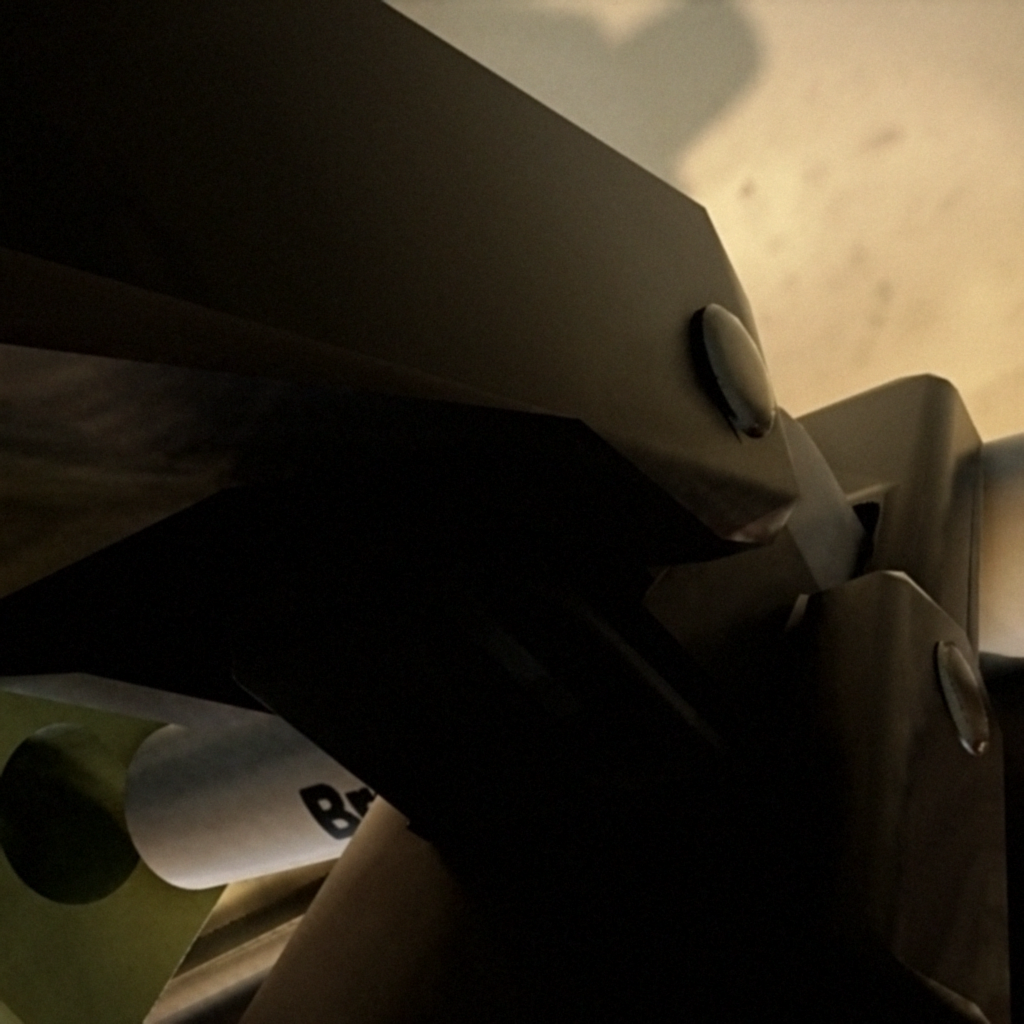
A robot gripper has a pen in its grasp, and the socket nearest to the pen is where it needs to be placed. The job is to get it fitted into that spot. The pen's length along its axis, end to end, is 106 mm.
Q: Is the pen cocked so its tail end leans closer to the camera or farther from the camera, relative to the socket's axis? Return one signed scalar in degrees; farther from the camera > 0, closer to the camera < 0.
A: -1
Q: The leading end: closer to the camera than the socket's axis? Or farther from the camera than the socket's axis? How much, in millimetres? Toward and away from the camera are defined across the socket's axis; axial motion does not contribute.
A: Farther, 8.1 mm
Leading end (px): [191, 804]
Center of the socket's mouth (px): [76, 811]
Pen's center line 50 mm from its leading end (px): [571, 687]
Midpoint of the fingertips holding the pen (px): [888, 555]
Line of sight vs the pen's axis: 42 degrees
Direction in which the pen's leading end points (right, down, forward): [-0.80, 0.33, 0.50]
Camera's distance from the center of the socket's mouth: 14.2 cm
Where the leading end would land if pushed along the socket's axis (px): [140, 819]
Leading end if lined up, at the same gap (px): [127, 795]
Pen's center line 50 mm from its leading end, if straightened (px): [578, 689]
